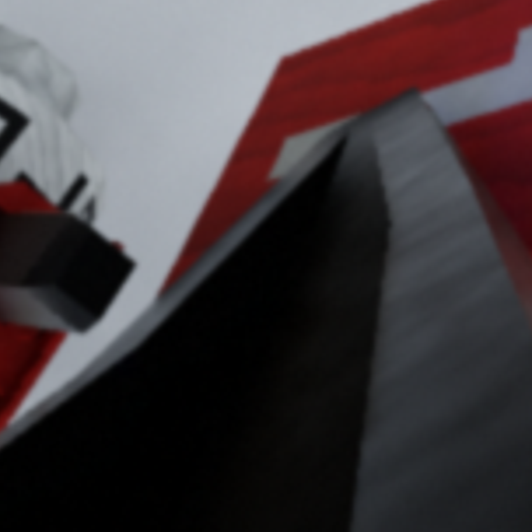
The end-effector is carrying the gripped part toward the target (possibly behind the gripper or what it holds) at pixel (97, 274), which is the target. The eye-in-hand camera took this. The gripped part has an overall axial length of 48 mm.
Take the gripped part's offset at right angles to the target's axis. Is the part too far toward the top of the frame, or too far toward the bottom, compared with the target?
Too far toward the top
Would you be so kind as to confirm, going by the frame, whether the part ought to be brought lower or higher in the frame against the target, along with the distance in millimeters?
Lower, 5 mm
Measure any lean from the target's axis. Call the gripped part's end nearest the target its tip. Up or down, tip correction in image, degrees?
Up 12°
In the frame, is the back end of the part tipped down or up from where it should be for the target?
up
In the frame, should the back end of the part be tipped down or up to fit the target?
down
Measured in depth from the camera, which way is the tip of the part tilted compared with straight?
Toward the camera
